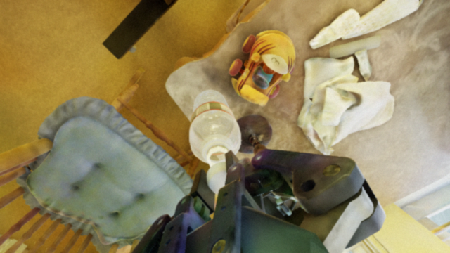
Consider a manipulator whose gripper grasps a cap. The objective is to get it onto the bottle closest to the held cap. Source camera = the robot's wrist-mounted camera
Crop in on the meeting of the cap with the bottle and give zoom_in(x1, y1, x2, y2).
zoom_in(180, 110, 280, 210)
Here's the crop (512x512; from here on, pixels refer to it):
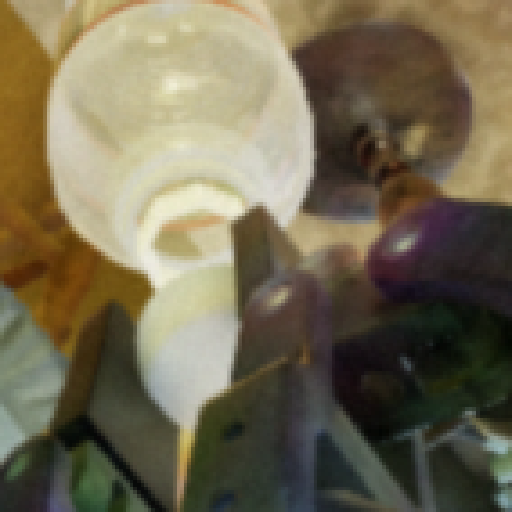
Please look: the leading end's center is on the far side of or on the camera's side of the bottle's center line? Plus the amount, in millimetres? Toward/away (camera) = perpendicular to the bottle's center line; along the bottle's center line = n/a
far side, 3.6 mm
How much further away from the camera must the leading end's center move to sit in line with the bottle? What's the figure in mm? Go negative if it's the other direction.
-3.6
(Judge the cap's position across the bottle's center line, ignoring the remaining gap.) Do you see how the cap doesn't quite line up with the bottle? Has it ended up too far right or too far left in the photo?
It's ended up too far right.
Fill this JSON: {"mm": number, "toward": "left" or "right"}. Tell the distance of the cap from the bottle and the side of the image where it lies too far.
{"mm": 1.1, "toward": "right"}
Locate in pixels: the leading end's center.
(217, 331)
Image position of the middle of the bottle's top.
(199, 253)
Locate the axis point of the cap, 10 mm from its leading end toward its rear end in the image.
(224, 370)
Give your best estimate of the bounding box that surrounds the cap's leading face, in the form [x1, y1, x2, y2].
[136, 263, 296, 395]
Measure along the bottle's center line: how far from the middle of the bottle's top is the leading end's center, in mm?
19.0 mm
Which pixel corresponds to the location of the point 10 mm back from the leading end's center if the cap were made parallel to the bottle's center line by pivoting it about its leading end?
(224, 370)
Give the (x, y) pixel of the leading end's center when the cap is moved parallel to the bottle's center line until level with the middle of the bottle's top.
(206, 268)
